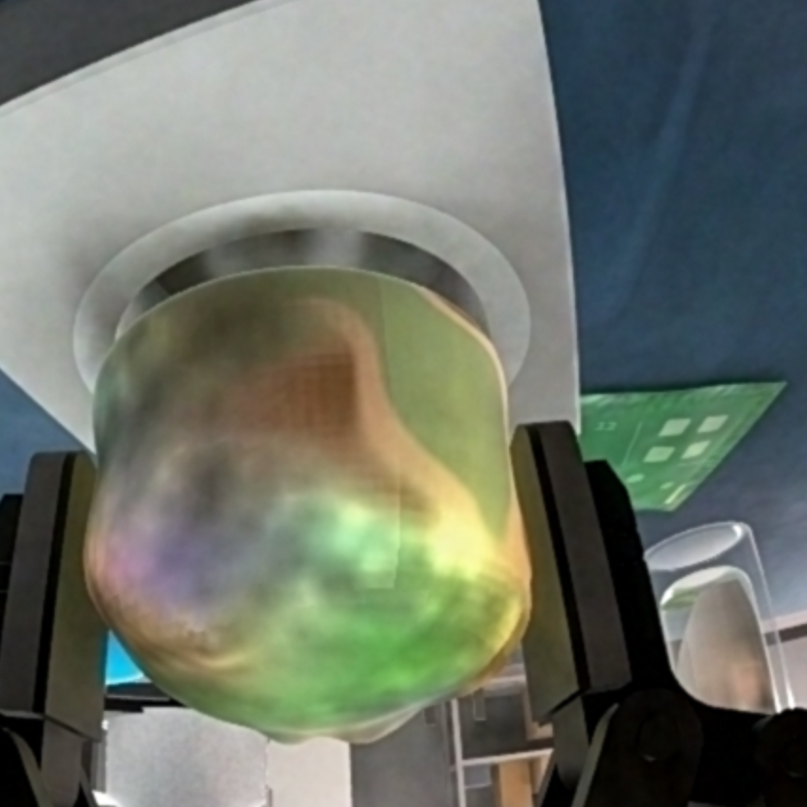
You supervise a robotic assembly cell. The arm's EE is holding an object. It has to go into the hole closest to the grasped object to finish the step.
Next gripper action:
Move the object 0.9 mm to the right and 4.5 mm away from the viewer. Then slide it straight in.
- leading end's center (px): (298, 395)
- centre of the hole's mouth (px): (302, 364)
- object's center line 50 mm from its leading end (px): (310, 726)
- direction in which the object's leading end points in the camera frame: [-0.02, -0.79, 0.61]
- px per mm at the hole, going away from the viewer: 3.6
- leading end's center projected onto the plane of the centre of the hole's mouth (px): (296, 348)
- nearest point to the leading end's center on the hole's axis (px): (304, 411)
